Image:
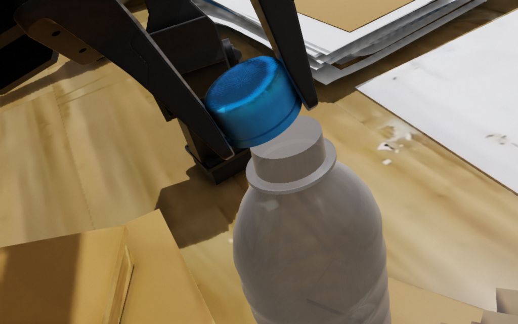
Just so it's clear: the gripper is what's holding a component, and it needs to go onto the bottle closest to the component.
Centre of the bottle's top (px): (285, 135)
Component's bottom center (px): (261, 116)
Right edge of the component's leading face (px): (301, 96)
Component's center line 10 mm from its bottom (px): (249, 96)
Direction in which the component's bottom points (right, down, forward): [0.45, 0.68, 0.58]
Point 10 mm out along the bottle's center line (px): (278, 112)
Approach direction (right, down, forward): [0.26, 0.78, 0.57]
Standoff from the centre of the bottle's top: 4.1 mm
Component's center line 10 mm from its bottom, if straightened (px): (254, 93)
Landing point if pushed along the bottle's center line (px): (264, 126)
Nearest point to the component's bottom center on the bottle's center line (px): (282, 126)
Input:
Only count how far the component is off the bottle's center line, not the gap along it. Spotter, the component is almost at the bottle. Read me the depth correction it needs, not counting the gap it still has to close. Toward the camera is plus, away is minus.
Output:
+10.3 mm
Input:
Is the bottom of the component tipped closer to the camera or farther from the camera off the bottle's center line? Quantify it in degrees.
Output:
3° farther
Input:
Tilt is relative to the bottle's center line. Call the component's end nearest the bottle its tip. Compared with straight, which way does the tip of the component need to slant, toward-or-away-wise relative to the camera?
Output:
Toward the camera
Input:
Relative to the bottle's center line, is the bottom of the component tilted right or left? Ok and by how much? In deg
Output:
12° right
